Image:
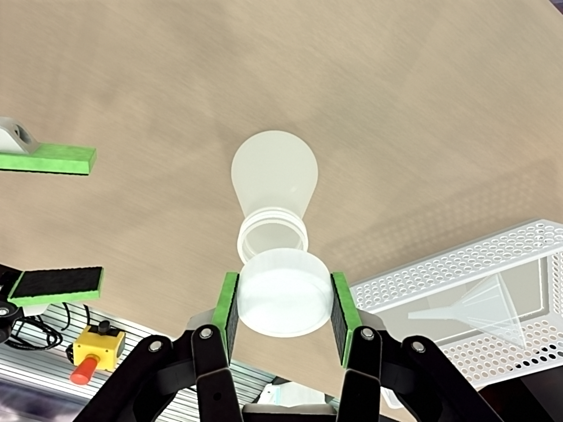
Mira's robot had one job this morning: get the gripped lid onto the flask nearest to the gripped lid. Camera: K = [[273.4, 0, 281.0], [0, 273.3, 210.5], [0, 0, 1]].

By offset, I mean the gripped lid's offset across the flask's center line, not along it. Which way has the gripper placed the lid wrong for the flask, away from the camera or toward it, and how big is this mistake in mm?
Away from the camera, 7.3 mm.
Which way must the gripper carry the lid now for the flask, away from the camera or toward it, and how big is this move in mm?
Toward the camera, 7.3 mm.
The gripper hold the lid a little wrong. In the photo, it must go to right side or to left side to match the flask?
Left side
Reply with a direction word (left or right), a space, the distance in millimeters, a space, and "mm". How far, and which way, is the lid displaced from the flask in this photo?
right 6.9 mm
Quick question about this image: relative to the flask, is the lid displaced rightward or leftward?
It's displaced rightward.
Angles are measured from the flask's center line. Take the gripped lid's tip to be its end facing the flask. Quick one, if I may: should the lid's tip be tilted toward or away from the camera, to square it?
Away
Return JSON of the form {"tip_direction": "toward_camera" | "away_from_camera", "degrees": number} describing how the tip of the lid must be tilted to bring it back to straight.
{"tip_direction": "away_from_camera", "degrees": 5.3}
